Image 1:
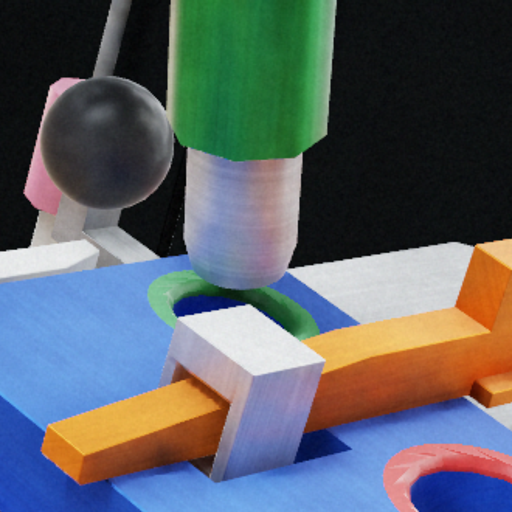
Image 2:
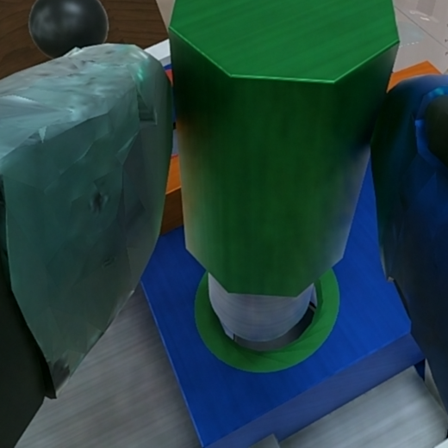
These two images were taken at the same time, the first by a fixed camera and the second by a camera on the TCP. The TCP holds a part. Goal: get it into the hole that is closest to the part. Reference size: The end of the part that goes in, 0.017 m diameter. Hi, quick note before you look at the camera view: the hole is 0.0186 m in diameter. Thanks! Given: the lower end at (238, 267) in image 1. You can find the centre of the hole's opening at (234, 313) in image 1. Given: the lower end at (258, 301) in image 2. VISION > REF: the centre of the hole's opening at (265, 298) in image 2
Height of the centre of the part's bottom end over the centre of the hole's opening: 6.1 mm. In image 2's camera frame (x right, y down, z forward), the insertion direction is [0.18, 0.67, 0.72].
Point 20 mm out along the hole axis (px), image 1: (268, 196)
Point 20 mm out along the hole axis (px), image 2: (244, 240)
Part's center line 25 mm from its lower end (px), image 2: (265, 221)
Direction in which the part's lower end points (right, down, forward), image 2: [-0.04, 0.68, 0.73]
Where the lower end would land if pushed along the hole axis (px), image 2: (264, 317)
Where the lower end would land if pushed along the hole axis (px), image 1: (228, 302)
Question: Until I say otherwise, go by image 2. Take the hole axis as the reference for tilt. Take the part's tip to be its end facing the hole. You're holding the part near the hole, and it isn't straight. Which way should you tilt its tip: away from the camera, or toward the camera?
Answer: toward
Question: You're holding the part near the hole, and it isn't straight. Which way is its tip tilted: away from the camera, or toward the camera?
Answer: away
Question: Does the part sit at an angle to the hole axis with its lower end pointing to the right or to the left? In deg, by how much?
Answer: 12 degrees left
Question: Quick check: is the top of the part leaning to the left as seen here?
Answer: No.
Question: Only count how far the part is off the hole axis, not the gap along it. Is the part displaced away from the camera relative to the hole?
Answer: No
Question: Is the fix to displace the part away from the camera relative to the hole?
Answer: Yes
